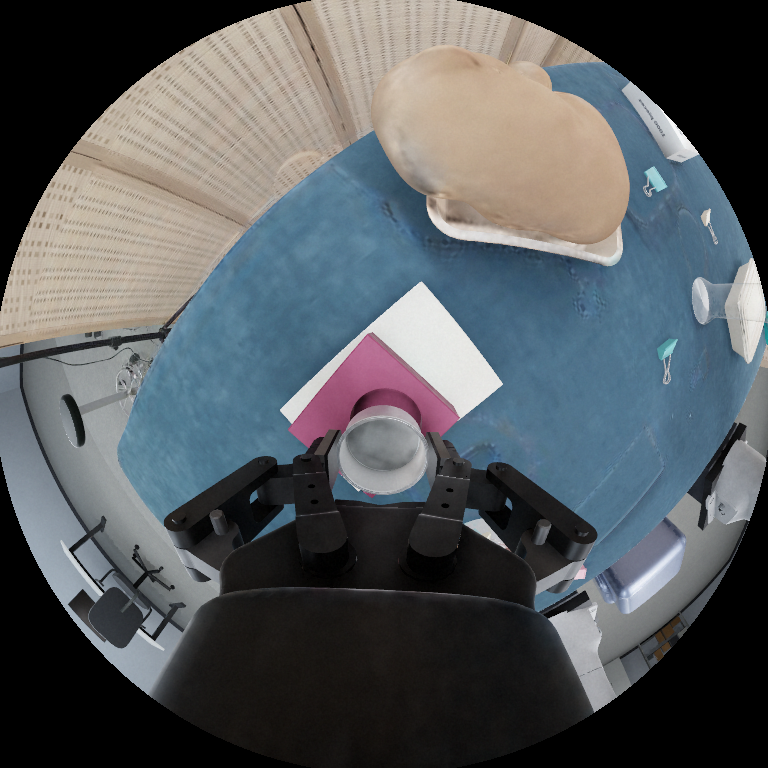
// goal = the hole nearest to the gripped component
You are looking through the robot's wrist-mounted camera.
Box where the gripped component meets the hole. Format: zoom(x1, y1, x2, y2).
zoom(290, 340, 440, 490)
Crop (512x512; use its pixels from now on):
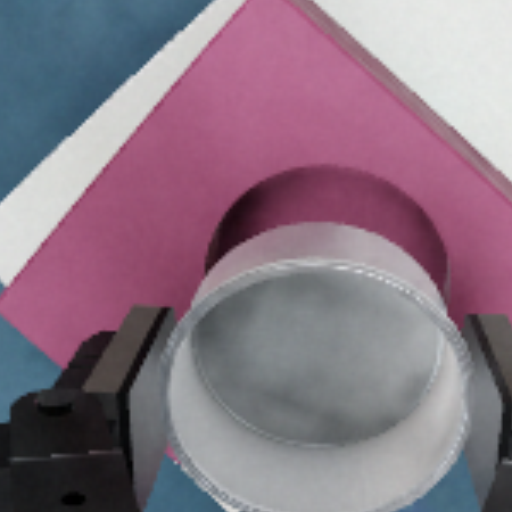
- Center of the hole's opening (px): (326, 285)
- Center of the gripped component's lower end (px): (317, 342)
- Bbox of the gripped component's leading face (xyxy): [187, 219, 448, 449]
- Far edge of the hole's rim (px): (304, 392)
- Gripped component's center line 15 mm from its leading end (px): (316, 385)
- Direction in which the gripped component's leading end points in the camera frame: [0.01, -0.28, 0.96]
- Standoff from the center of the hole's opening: 21 mm
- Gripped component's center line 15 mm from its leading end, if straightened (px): (310, 380)
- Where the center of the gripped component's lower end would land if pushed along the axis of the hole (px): (326, 297)
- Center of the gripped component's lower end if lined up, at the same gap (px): (317, 329)
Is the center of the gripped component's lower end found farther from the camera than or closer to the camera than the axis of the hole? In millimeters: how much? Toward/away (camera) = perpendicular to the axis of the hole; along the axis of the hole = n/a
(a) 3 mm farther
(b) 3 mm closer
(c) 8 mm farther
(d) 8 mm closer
a
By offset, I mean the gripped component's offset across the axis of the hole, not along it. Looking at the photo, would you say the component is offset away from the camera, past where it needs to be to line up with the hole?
Yes
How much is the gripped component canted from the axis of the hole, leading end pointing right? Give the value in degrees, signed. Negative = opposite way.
-5
